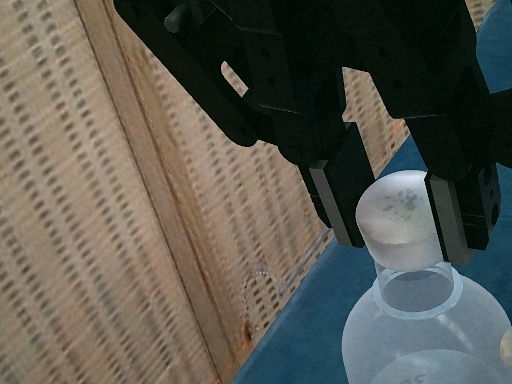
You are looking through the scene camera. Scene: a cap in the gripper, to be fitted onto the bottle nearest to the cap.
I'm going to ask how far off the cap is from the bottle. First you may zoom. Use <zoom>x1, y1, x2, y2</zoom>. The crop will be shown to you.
<zoom>242, 110, 512, 380</zoom>
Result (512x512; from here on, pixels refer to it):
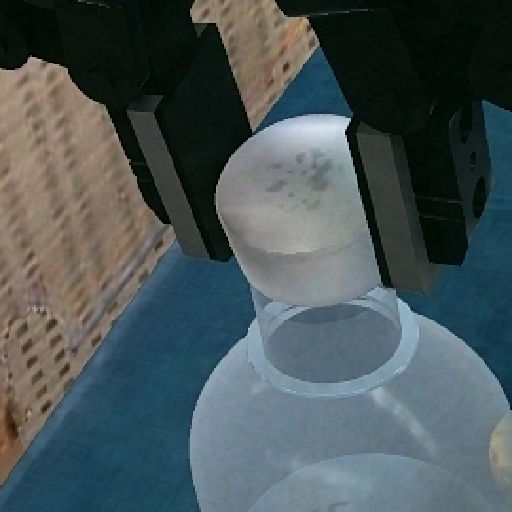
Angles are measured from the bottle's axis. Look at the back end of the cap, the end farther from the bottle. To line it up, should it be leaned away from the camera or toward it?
Away
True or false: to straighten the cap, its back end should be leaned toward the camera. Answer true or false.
false
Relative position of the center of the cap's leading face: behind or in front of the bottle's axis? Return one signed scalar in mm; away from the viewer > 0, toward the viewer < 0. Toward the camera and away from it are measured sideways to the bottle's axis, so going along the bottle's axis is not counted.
-4.7
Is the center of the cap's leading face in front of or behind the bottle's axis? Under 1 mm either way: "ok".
in front
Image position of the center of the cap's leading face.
(323, 235)
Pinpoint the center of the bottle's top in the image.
(330, 334)
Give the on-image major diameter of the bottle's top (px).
173
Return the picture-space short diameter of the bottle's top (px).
113
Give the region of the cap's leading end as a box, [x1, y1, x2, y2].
[237, 167, 413, 308]
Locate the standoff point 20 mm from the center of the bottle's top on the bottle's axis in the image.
(316, 249)
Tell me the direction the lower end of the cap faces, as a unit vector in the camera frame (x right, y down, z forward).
[0.36, 0.64, 0.68]
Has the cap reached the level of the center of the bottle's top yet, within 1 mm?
no
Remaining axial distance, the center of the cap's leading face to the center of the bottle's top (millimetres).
26.4 mm
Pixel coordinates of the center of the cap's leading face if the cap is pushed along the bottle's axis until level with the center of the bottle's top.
(342, 351)
